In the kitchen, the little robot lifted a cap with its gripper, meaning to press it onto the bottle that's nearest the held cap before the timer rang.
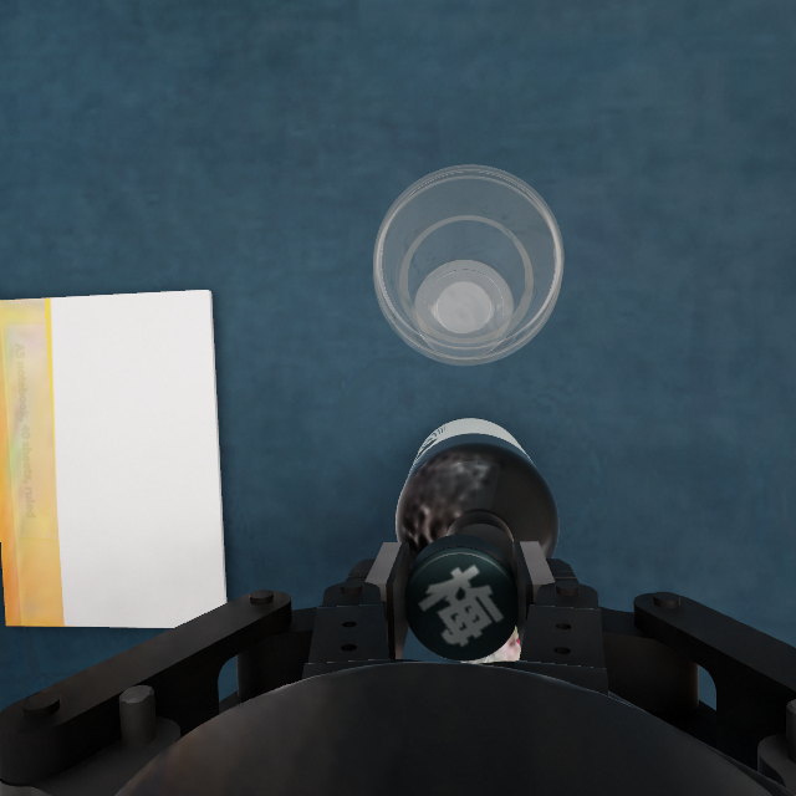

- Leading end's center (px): [461, 587]
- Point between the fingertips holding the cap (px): [461, 585]
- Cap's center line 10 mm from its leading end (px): [461, 599]
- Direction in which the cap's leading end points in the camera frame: [0.10, -0.03, 0.99]
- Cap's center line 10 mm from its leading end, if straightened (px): [461, 599]
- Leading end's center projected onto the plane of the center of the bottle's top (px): [461, 554]
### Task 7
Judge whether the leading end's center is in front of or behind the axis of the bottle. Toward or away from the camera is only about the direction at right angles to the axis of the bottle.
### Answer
In front
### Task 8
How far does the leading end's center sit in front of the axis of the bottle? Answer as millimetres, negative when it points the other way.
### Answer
+2.3
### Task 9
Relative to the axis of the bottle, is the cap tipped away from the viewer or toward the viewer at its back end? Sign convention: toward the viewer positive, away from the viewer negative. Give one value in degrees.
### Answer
+1
